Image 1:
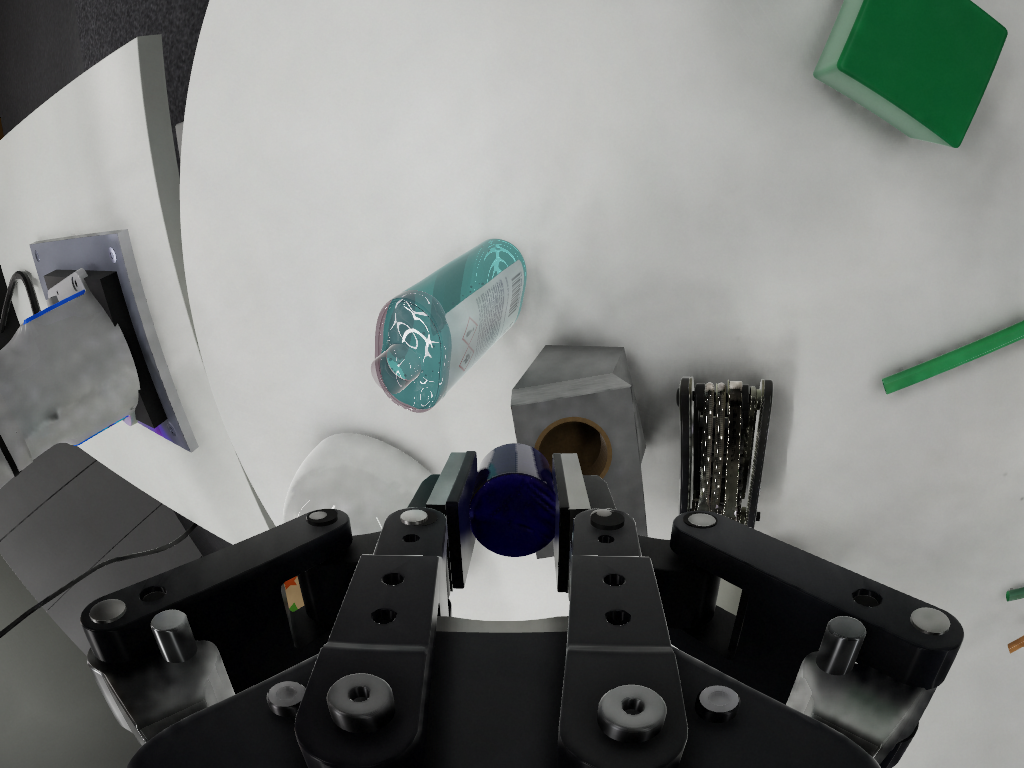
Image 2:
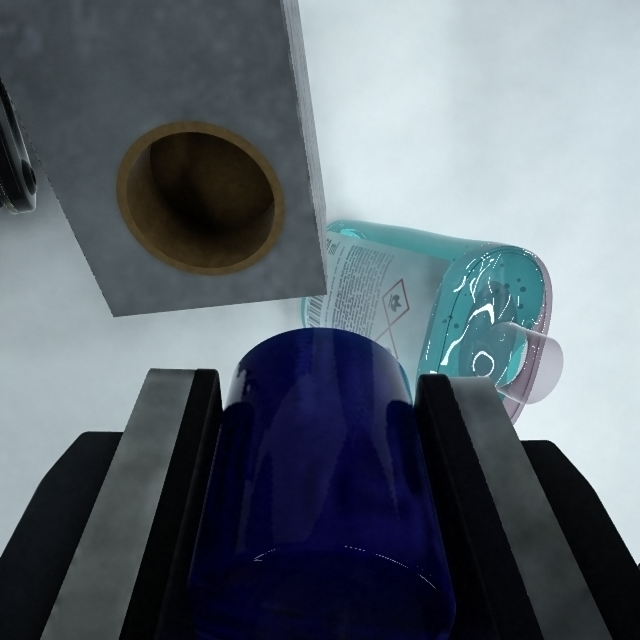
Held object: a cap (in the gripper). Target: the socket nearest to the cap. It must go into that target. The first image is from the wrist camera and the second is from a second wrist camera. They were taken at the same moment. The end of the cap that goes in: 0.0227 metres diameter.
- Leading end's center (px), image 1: (514, 478)
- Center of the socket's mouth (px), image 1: (572, 455)
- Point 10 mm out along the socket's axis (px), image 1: (575, 463)
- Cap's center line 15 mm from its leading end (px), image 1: (514, 498)
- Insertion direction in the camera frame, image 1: [0.01, -0.13, 0.99]
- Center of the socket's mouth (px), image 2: (201, 205)
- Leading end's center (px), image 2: (319, 398)
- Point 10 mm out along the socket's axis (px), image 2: (190, 233)
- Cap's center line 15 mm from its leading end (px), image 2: (317, 503)
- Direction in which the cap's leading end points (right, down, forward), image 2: [0.01, -0.58, 0.81]
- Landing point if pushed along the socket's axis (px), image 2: (320, 233)
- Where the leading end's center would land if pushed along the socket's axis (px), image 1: (515, 443)

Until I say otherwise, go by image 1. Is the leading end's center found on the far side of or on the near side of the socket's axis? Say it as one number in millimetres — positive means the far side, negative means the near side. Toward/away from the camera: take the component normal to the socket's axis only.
-8.7

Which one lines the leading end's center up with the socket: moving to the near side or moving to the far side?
Far side

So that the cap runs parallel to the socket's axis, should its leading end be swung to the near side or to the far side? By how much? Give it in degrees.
3° to the far side

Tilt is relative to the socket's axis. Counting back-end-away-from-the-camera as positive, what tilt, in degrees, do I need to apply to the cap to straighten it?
-3 degrees
